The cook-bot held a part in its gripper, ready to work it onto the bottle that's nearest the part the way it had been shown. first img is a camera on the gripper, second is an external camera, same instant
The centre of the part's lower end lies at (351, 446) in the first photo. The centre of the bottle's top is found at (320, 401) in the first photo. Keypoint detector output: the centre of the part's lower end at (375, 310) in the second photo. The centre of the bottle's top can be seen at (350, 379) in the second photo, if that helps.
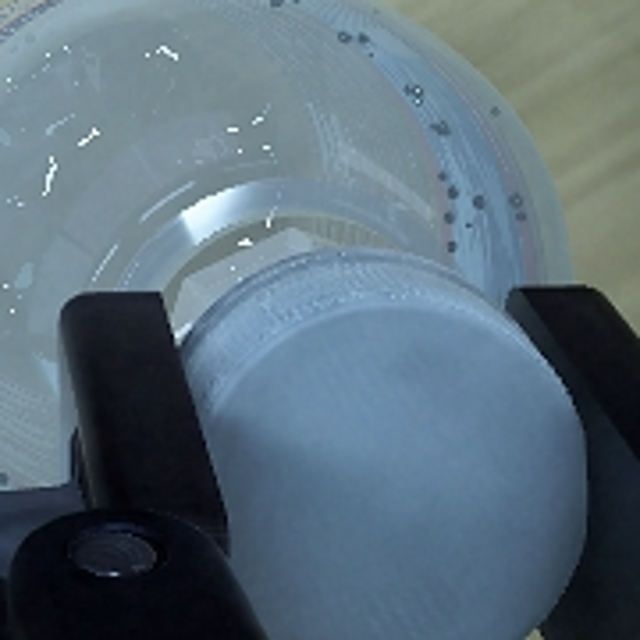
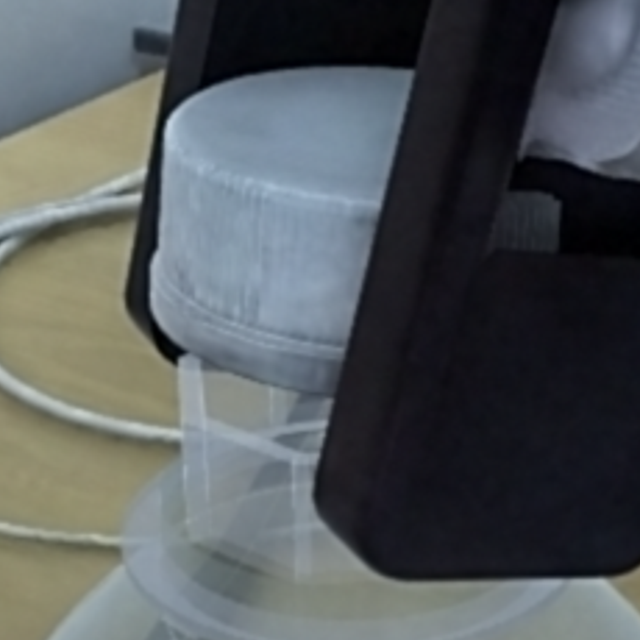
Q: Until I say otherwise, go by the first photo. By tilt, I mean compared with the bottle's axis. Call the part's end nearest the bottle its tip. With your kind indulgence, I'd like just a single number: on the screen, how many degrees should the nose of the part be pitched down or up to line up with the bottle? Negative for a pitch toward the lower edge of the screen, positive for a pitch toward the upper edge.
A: -4°
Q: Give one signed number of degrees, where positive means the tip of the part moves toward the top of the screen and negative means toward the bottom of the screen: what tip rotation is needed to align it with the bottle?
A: -4
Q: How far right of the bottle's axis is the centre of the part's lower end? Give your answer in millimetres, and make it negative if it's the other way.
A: 1.5
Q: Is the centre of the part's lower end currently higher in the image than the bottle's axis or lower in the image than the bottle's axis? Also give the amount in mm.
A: lower, 2.5 mm
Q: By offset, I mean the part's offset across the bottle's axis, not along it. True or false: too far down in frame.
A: True
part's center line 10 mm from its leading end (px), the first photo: (381, 487)
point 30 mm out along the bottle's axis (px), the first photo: (414, 493)
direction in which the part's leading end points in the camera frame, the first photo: [-0.01, -0.07, 1.00]
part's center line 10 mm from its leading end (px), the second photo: (385, 160)
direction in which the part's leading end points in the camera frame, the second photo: [-0.06, 0.88, 0.48]
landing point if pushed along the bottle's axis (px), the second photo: (375, 362)
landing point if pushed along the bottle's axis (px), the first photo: (341, 436)
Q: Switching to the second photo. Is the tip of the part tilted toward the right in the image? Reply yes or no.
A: no
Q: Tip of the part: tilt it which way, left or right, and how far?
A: 4° to the right
